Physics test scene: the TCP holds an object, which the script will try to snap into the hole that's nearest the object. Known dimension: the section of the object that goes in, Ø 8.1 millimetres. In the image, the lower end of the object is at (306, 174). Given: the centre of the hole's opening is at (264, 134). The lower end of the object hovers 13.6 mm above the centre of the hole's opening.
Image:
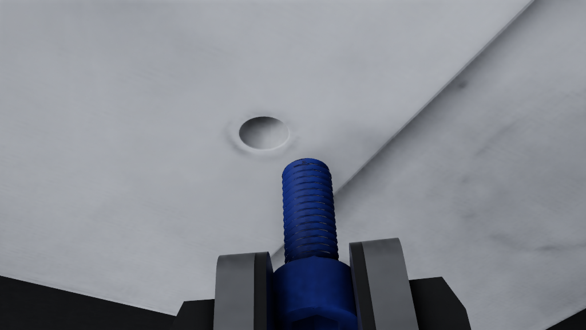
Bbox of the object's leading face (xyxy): [281, 158, 331, 189]

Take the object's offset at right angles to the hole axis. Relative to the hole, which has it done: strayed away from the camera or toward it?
toward
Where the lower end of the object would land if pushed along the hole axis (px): (303, 115)
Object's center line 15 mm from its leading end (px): (311, 250)
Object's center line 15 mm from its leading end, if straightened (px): (309, 251)
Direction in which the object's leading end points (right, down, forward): [-0.03, -0.76, 0.65]

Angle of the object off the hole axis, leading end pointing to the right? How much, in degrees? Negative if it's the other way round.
-1

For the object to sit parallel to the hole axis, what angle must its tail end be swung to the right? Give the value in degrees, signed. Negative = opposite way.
-1

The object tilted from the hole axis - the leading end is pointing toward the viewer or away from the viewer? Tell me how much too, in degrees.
1° away
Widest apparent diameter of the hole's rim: 49 px
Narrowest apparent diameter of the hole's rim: 33 px
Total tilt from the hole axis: 1°
